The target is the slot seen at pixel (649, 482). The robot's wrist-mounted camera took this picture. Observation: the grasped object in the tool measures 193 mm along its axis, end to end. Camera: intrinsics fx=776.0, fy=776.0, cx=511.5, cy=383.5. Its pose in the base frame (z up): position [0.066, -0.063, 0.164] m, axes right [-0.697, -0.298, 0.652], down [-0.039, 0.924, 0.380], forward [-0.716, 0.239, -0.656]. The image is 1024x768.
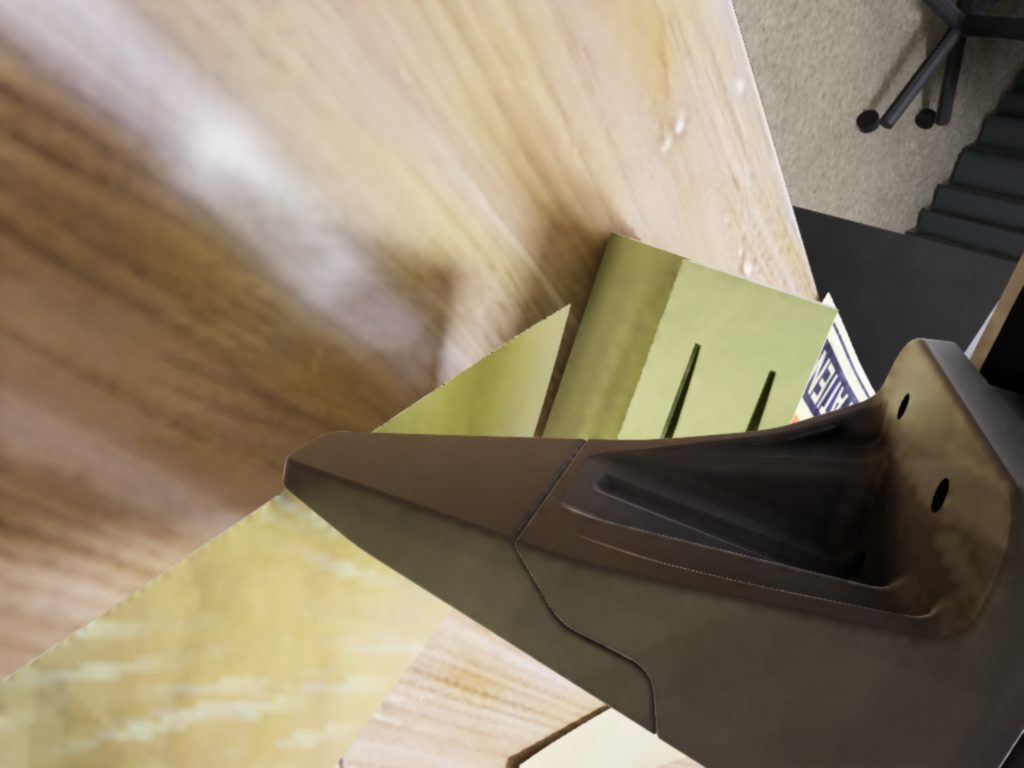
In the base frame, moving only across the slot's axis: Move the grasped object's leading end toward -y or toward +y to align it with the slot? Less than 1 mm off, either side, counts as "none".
+y

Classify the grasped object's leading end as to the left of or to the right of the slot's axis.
Left

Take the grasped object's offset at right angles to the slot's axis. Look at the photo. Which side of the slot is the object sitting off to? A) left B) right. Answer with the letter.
A

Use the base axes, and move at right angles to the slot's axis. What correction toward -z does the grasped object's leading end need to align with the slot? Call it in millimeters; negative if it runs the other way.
-32

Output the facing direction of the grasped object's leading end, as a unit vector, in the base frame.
[-0.87, -0.14, -0.48]

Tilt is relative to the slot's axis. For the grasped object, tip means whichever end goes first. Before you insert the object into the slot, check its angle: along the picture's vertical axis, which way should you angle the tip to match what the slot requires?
Down

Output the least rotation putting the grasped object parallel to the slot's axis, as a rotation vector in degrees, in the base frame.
[3, 4, -7]

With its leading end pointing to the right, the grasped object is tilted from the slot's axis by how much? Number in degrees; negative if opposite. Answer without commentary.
-1

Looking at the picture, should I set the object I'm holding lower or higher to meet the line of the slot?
lower

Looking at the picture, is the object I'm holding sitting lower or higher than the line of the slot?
higher

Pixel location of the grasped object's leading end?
[532, 435]

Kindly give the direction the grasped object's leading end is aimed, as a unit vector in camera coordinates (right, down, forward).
[0.33, -0.27, 0.90]

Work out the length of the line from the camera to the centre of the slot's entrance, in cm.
22.4 cm

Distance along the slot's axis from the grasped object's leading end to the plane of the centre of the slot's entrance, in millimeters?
7 mm

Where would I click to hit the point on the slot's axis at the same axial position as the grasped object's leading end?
[644, 489]

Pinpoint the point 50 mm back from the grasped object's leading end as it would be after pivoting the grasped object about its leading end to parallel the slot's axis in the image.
[459, 476]

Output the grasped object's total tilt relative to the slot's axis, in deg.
9°
